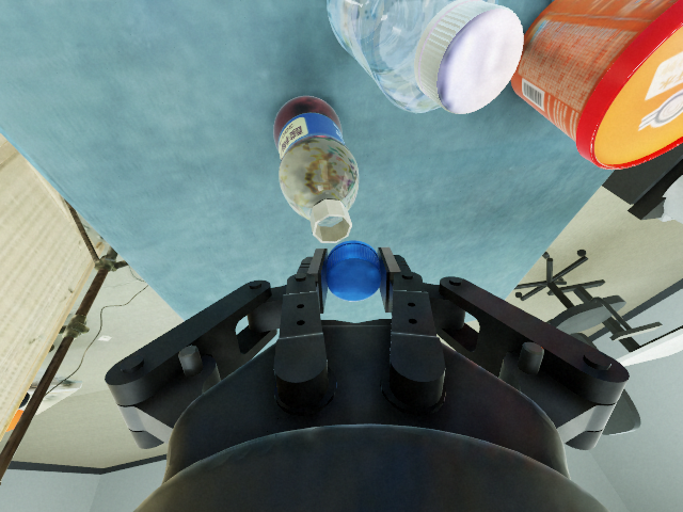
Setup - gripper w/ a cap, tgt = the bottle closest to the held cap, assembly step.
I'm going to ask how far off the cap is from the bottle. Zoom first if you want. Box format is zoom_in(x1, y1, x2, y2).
zoom_in(280, 190, 410, 320)
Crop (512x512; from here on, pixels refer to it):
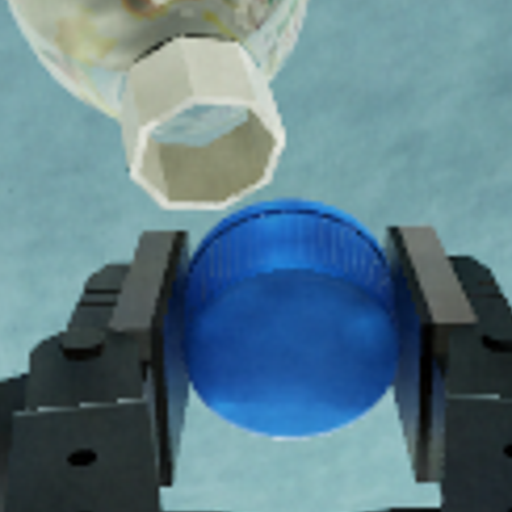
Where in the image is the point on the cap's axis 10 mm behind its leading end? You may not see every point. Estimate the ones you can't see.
(290, 326)
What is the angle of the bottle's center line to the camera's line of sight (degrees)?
43
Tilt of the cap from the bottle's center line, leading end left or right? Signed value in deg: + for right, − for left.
8
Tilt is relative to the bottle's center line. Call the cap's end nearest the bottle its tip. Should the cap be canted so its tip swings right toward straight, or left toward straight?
Left
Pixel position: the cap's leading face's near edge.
(269, 199)
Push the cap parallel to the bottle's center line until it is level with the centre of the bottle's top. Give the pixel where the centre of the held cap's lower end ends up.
(256, 181)
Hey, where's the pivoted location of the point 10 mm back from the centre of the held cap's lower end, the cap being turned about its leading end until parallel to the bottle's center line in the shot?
(303, 340)
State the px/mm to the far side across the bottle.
4.6
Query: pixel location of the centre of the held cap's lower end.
(287, 287)
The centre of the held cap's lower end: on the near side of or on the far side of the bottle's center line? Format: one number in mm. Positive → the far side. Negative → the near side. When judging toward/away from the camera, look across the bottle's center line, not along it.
8.3
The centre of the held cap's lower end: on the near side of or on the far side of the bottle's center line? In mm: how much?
8.3 mm to the far side
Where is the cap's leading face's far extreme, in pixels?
(304, 368)
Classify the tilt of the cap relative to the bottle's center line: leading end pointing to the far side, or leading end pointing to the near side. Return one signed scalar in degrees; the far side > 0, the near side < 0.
19
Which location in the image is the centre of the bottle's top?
(207, 156)
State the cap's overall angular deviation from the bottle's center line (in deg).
20
